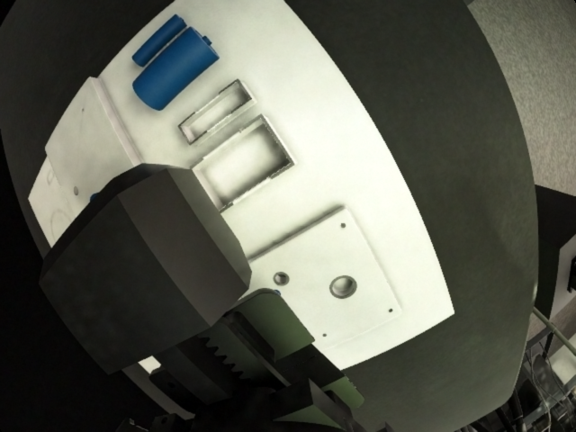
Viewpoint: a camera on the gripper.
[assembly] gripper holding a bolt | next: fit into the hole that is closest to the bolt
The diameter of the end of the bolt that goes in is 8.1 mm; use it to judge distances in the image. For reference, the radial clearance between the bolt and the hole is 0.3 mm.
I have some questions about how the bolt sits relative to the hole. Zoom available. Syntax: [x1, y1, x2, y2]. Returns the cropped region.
[230, 230, 330, 330]
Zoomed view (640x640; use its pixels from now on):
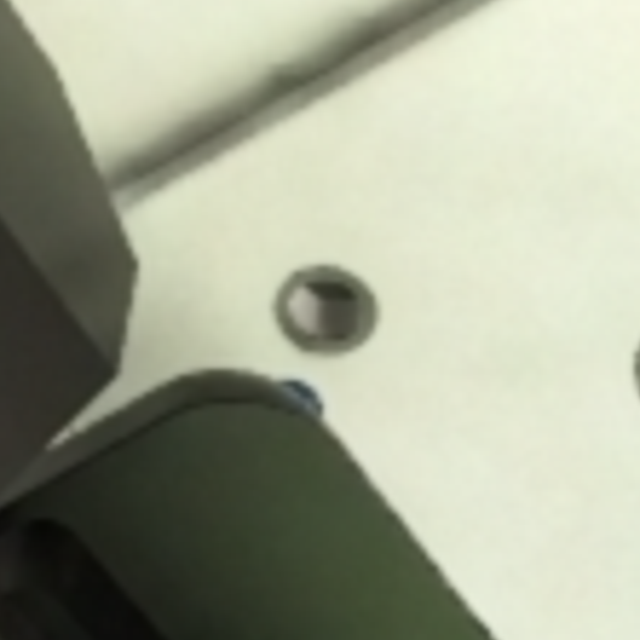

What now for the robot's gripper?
Shift the bolt 1.9 mm to the right and 4.4 mm toward the viewer. Then slide it straight in.

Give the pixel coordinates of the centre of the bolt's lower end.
x=287, y=407

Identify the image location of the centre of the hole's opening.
x=325, y=311

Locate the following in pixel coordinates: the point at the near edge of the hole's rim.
x=332, y=280

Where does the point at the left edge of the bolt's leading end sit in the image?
x=252, y=399

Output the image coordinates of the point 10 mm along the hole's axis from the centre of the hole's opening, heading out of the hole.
x=316, y=354

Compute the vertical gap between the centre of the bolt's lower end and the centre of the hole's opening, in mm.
15.4 mm

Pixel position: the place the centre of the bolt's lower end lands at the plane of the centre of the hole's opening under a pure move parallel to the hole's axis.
x=303, y=337
